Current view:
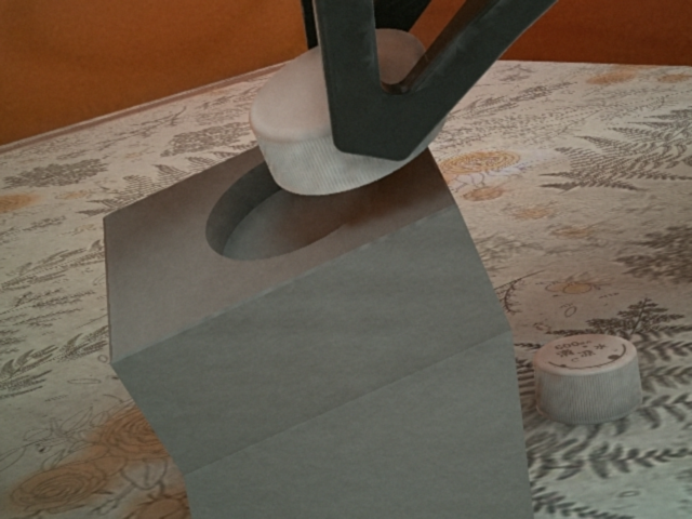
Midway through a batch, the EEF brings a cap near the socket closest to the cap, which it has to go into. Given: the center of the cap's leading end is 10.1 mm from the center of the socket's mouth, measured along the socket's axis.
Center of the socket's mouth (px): [294, 196]
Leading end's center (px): [359, 136]
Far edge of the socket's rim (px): [276, 154]
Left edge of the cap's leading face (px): [273, 177]
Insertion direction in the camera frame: [0.38, 0.75, 0.53]
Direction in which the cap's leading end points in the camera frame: [0.38, 0.76, 0.53]
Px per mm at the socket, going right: 4.7
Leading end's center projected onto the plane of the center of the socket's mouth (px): [377, 174]
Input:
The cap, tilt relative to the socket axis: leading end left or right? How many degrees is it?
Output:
0°
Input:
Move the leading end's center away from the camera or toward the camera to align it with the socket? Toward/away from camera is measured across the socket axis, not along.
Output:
Away
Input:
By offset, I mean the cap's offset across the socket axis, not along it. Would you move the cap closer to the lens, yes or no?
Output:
No
